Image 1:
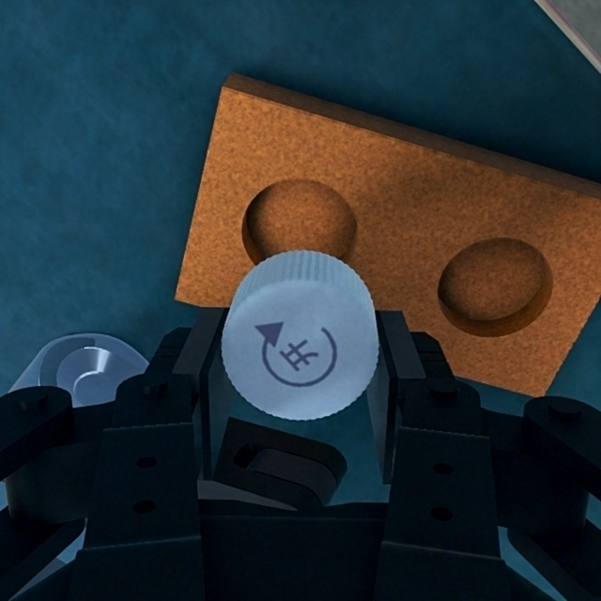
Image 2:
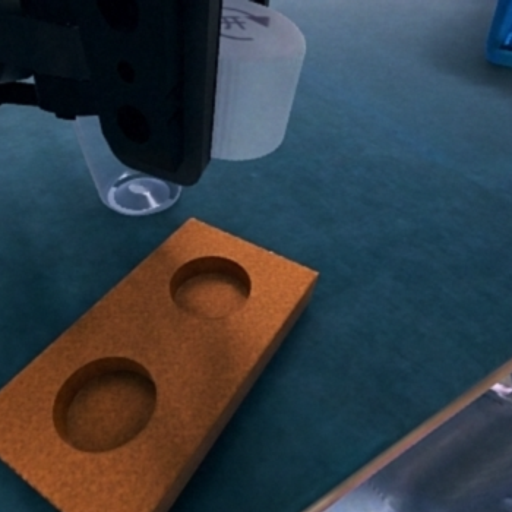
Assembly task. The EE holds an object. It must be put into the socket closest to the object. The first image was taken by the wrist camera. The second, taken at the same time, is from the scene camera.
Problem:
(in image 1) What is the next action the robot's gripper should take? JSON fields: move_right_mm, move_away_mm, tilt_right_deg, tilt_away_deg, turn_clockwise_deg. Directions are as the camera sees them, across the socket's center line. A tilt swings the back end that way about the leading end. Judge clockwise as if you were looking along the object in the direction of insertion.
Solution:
{"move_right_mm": -3.4, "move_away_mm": 9.6, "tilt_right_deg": 0, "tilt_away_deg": 9, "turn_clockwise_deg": 0}
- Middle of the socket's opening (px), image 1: [299, 234]
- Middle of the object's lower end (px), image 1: [302, 318]
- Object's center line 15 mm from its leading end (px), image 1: [300, 346]
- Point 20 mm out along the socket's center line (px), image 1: [295, 262]
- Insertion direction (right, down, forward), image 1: [0.05, -0.49, 0.87]
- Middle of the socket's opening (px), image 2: [210, 284]
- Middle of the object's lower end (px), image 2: [222, 122]
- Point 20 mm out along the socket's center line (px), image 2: [207, 249]
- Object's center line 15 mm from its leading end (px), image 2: [230, 45]
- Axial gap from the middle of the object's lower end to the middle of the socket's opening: 67.0 mm
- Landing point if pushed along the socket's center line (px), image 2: [227, 296]
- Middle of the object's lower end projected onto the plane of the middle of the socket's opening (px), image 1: [313, 206]

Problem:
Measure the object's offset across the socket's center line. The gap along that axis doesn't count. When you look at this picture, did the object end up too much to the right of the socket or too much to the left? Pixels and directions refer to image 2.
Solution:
right

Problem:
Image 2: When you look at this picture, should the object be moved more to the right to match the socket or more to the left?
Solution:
left
